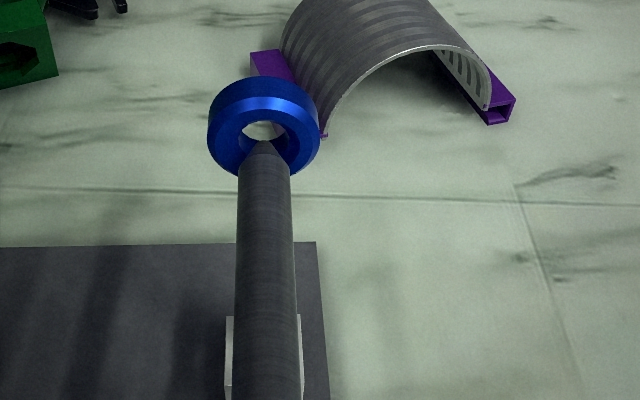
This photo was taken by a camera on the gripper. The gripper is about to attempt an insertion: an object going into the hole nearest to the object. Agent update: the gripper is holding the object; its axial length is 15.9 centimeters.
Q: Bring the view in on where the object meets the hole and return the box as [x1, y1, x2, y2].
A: [180, 90, 370, 280]
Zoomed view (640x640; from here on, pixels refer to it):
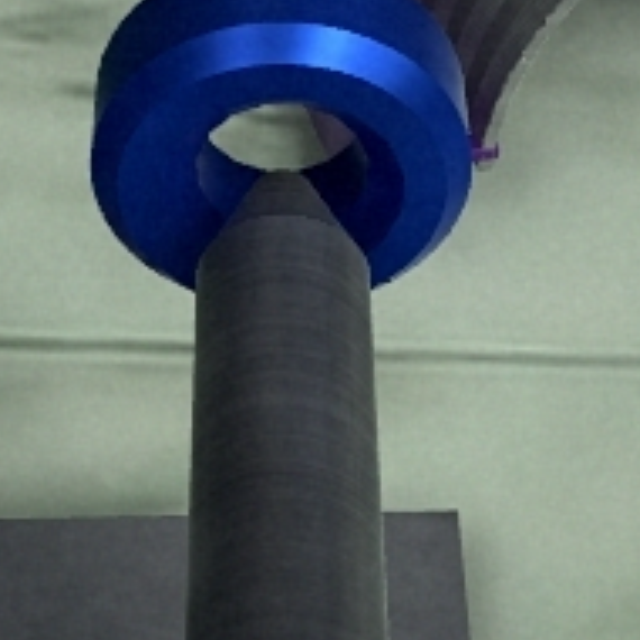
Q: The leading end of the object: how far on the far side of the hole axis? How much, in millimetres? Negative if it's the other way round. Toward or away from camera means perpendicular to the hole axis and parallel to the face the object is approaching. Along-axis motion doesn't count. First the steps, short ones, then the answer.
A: Leading end at x=282, y=188, hole at x=283, y=193
Gap along the axis ≈ 0.3 mm
Pushed straight in, it lands at x=282, y=186
Its miss has a component of 7.1 px nearer to the camera
Scale that way ≈ 10.19 px/mm
Offset = 7.1 / 10.19 = 0.7 mm
Answer: -0.7
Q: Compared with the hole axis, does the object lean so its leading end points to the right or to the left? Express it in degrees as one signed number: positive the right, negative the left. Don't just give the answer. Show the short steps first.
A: Leading end at x=282, y=188
30 mm back along its center line: x=285, y=511
If it were straight, that would be at x=289, y=512
The difference has a component of 3.4 px to the left
At about 16.07 px/mm, that's 3.4 / 16.07 = 0.2 mm
Its tail end leans asin(0.2 / 30) = 0° that way
Answer: 0
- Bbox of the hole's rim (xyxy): [171, 107, 394, 272]
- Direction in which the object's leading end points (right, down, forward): [-0.07, -0.73, 0.68]
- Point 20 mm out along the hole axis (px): x=287, y=397
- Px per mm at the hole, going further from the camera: 10.2
